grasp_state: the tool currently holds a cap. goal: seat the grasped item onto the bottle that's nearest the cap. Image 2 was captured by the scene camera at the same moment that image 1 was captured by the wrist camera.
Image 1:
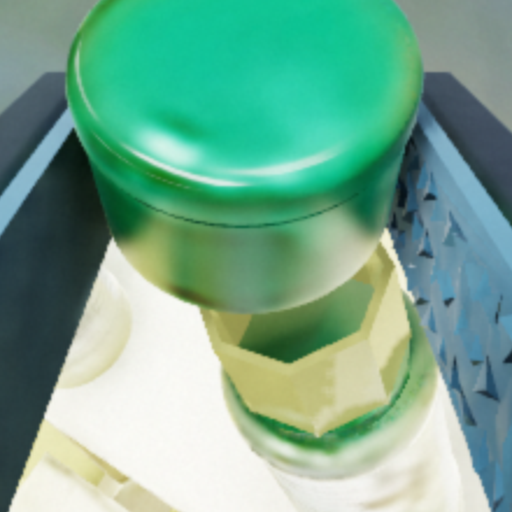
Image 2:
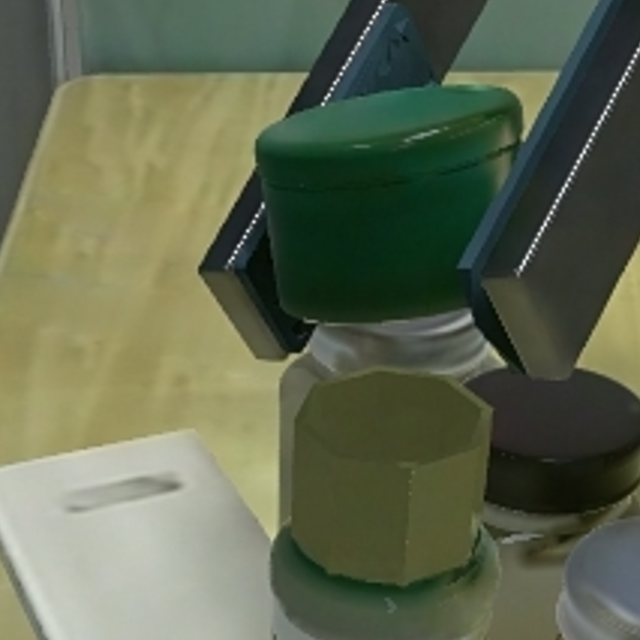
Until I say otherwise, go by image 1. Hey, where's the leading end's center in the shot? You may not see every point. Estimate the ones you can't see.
[246, 183]

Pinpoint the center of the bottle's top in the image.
[289, 275]

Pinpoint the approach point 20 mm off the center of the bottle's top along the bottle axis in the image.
[251, 186]

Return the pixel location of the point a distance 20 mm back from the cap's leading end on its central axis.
[243, 67]

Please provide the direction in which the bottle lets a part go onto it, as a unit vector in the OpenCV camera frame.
[0.28, 0.68, 0.68]

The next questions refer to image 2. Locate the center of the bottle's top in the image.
[394, 414]

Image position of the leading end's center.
[404, 286]

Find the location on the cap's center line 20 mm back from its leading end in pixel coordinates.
[387, 136]

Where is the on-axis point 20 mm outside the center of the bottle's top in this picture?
[402, 286]

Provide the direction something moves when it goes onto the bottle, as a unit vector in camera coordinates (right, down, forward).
[0.02, 0.77, 0.63]

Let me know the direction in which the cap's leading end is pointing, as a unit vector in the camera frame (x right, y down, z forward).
[0.17, 0.88, 0.45]

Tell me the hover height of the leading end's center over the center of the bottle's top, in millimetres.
20.3 mm

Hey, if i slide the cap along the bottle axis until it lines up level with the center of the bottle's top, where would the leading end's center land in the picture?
[395, 416]

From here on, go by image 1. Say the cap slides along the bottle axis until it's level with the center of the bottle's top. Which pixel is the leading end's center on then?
[285, 273]

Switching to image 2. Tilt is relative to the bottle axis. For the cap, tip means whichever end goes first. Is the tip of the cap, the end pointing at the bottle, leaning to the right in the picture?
Yes

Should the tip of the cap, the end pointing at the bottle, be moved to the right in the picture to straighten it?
No

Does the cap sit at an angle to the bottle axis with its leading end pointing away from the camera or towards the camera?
Towards

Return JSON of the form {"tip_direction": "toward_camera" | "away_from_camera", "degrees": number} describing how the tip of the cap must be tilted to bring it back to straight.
{"tip_direction": "away_from_camera", "degrees": 11}

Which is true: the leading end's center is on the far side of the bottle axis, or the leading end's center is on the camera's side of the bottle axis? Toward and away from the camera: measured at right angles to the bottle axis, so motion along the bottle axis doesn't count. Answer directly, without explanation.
Camera's side

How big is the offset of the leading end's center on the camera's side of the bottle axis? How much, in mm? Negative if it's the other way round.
0.6

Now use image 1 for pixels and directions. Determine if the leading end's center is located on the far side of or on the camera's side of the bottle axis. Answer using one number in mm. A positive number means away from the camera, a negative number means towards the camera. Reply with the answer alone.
0.5
